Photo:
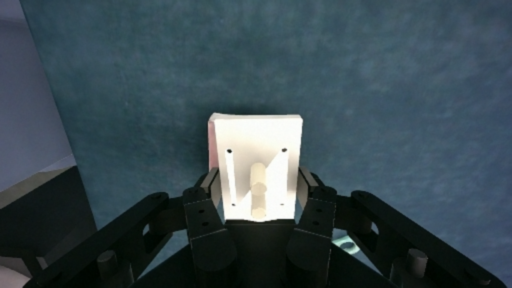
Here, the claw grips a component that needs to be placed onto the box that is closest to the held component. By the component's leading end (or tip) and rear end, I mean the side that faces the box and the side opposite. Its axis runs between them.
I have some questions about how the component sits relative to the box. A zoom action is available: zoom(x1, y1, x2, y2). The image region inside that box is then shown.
zoom(150, 60, 360, 270)
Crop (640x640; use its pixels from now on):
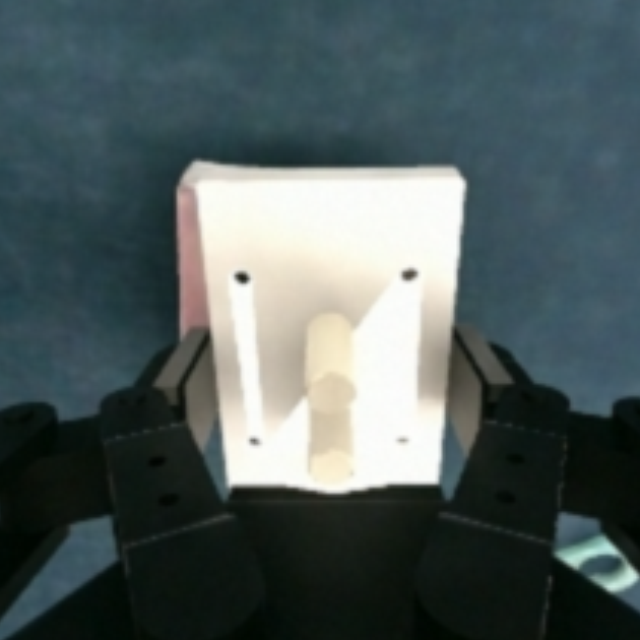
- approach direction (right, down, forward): [0.01, -0.42, 0.91]
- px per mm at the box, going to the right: 3.5
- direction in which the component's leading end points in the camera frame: [0.00, -0.41, 0.91]
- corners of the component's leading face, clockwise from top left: [203, 169], [456, 166], [430, 484], [235, 485]
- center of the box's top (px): [270, 317]
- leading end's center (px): [331, 346]
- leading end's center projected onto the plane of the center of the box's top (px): [331, 325]
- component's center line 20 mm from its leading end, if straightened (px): [331, 394]
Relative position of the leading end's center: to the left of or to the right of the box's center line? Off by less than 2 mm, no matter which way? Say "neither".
right
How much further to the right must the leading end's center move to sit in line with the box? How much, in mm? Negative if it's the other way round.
-17.4
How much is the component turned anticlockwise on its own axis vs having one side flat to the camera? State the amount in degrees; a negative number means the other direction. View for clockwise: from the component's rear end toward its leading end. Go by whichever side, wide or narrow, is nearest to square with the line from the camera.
-0.5
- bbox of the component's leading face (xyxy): [203, 166, 456, 485]
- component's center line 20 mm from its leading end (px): [332, 393]
